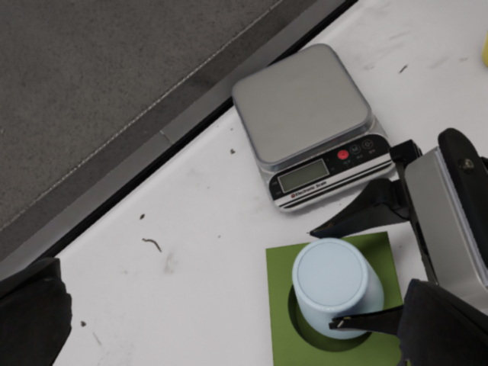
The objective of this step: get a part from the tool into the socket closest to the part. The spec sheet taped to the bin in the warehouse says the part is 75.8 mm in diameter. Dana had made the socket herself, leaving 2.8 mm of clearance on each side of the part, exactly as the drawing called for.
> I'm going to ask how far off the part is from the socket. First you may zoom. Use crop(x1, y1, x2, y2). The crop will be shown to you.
crop(260, 160, 460, 360)
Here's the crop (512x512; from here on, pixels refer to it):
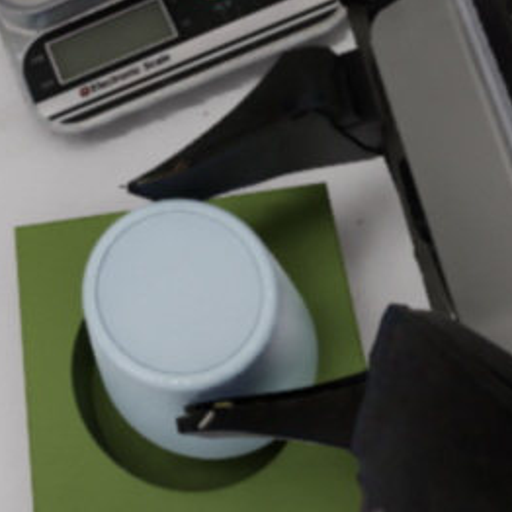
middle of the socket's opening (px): (184, 368)
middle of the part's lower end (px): (204, 345)
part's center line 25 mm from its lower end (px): (196, 330)
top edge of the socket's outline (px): (173, 255)
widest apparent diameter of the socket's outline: 240 px
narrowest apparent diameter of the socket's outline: 230 px
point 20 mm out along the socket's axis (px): (176, 357)
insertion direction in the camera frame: [0.32, 0.43, 0.84]
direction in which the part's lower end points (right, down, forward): [0.30, 0.44, 0.85]
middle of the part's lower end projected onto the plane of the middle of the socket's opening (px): (204, 346)
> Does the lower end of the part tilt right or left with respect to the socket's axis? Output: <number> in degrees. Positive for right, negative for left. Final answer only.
-1
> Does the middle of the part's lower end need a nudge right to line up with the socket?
no
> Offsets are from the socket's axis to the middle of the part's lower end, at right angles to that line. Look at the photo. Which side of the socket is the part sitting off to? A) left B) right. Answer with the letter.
B
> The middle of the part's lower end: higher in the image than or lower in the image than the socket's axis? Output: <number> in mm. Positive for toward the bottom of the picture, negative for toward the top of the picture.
-7.2
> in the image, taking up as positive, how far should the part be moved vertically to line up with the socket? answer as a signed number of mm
-7.2 mm
